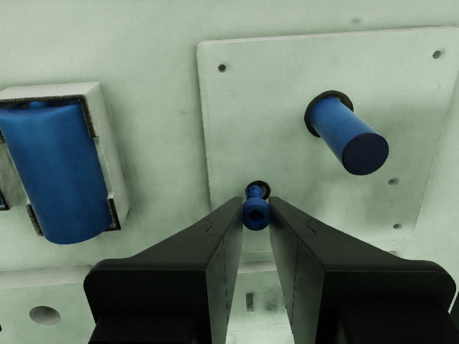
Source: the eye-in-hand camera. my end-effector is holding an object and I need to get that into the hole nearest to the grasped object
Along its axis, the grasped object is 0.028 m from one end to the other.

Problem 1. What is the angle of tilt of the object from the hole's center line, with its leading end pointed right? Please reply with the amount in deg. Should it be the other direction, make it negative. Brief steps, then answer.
Leading end at (254, 192)
20 mm back along its center line: (255, 209)
If it were straight, that would be at (259, 216)
The difference has a component of 2.6 px left
At about 2.27 px/mm, that's 2.6 / 2.27 = 1.1 mm
Its back end leans asin(1.1 / 20) = 3° that way, so its leading end points right
Answer: 3
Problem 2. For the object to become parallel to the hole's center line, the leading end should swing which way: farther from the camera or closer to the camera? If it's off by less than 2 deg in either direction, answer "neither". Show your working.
If it were straight, the object would be seen about 33° from end-on
It's seen about 23° from end-on
Its back end leans 33 - 23 = 10° closer to the camera, so its leading end points farther from the camera
Answer: closer
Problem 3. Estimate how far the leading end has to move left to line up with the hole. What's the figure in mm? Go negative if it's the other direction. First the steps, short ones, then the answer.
Leading end at (254, 192), hole at (258, 191)
Gap along the axis ≈ 1.6 mm
Pushed straight in, it lands at (254, 190)
Its miss has a component of 3.6 px left
Scale that way ≈ 2.0 px/mm
Offset = 3.6 / 2.0 = 1.8 mm
Answer: -1.8
